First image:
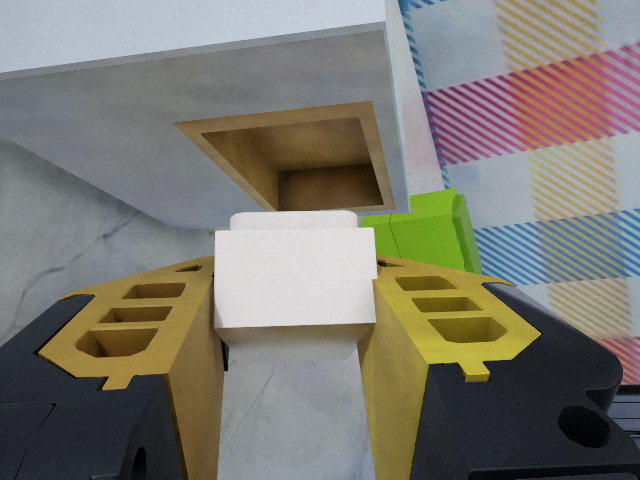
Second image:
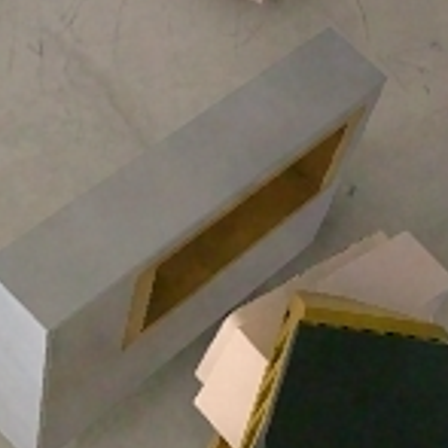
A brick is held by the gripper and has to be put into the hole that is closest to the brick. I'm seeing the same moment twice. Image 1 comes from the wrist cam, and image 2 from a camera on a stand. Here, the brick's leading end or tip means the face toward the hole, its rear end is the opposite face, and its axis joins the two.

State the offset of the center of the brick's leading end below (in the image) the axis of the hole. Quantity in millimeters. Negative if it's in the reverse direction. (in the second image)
5
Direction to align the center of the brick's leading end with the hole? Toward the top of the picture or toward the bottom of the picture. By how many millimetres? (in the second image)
up, 5 mm
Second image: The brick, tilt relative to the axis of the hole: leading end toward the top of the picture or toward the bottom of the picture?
up
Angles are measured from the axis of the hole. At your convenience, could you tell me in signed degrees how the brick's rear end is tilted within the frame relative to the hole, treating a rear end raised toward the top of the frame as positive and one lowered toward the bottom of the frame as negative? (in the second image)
-3°
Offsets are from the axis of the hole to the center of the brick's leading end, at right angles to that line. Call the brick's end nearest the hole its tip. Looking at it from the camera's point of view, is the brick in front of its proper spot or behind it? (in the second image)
behind
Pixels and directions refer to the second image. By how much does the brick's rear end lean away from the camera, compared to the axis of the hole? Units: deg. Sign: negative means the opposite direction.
-4
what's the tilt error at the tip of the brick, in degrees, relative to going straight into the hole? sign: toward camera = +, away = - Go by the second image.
-4°
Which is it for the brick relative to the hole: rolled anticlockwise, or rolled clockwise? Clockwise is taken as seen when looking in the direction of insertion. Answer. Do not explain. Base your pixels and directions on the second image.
clockwise
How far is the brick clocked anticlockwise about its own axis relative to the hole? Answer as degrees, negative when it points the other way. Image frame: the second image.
-14
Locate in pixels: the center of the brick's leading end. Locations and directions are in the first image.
[292, 252]
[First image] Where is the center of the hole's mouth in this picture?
[309, 175]
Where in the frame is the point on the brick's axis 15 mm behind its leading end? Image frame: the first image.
[294, 310]
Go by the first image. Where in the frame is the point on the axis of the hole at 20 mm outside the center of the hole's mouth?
[311, 249]
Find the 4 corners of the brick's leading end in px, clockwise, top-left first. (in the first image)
[228, 211], [358, 209], [335, 278], [246, 281]
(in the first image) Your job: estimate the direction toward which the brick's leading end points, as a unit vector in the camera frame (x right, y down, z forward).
[-0.04, -0.95, 0.31]
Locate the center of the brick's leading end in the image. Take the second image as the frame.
[291, 298]
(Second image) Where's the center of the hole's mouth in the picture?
[246, 225]
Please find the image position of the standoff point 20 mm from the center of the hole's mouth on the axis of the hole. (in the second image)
[302, 279]
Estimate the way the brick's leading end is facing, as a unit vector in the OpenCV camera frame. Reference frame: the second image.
[-0.67, -0.70, 0.25]
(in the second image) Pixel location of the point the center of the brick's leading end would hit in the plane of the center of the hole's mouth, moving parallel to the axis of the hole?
[232, 241]
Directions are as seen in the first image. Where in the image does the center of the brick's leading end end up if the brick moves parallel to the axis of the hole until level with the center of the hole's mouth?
[291, 172]
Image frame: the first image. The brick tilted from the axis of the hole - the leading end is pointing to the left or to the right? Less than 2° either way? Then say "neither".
neither
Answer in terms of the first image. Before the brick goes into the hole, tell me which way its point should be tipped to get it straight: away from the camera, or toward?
Toward
